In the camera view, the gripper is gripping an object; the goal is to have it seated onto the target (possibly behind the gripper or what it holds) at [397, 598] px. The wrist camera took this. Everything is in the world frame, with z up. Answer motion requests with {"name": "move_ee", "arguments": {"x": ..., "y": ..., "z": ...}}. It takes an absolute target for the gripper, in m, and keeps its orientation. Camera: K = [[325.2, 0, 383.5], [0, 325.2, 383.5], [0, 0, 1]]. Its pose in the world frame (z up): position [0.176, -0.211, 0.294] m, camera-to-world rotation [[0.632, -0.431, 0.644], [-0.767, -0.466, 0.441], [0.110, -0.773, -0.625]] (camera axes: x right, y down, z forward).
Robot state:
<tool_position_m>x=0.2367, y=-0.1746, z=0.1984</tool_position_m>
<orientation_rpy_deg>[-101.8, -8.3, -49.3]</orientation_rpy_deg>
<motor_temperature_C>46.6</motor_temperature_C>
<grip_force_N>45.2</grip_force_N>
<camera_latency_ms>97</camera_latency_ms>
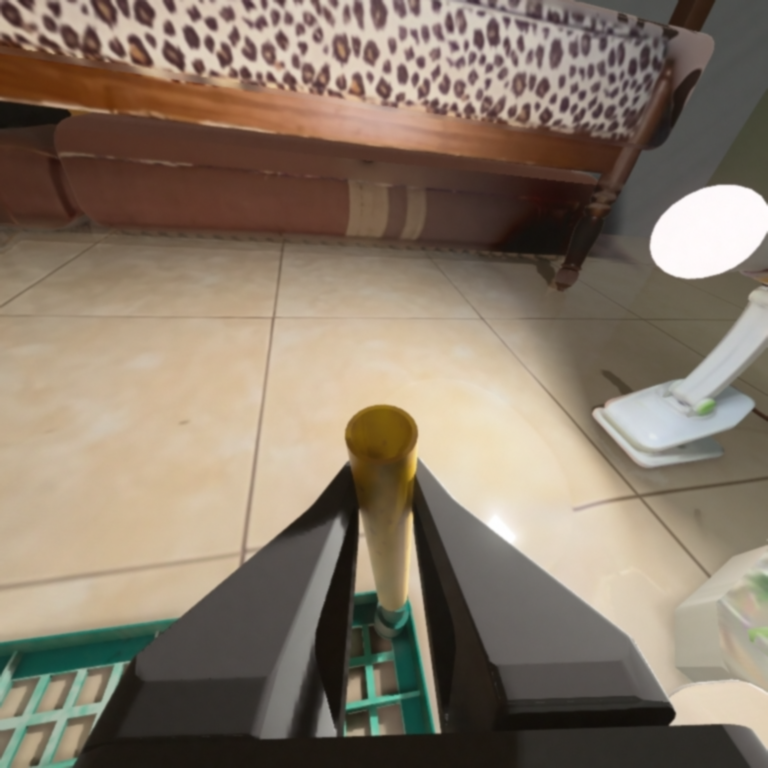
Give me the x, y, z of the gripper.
x=0.2367, y=-0.1746, z=0.1984
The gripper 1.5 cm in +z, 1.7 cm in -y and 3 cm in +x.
{"name": "move_ee", "arguments": {"x": 0.2667, "y": -0.1916, "z": 0.2134}}
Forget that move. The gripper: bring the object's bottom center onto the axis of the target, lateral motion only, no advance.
{"name": "move_ee", "arguments": {"x": 0.2396, "y": -0.1780, "z": 0.1984}}
